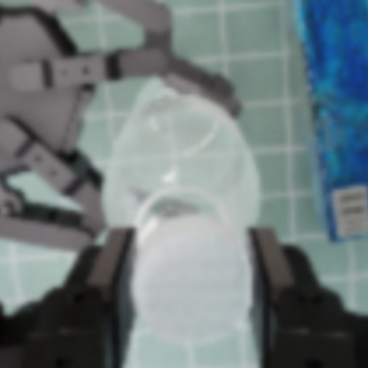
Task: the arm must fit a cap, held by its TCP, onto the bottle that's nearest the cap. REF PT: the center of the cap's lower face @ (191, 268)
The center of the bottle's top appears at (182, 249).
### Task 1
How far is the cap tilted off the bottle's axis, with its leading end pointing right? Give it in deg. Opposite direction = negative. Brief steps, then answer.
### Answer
Leading end at (191, 268)
10 mm back along its center line: (191, 285)
If it were straight, that would be at (192, 285)
The difference has a component of 0.6 px left
At about 4.02 px/mm, that's 0.6 / 4.02 = 0.1 mm
Its rear end leans asin(0.1 / 10) = 1° that way, so its leading end points right
Answer: +1
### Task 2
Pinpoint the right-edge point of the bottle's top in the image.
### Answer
(227, 248)
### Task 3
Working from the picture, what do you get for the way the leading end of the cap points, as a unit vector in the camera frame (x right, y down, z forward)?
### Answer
[0.03, -0.22, 0.98]
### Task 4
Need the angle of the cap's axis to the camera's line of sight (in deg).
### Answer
25°
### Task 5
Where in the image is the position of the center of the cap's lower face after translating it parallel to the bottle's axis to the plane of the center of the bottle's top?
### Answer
(190, 242)
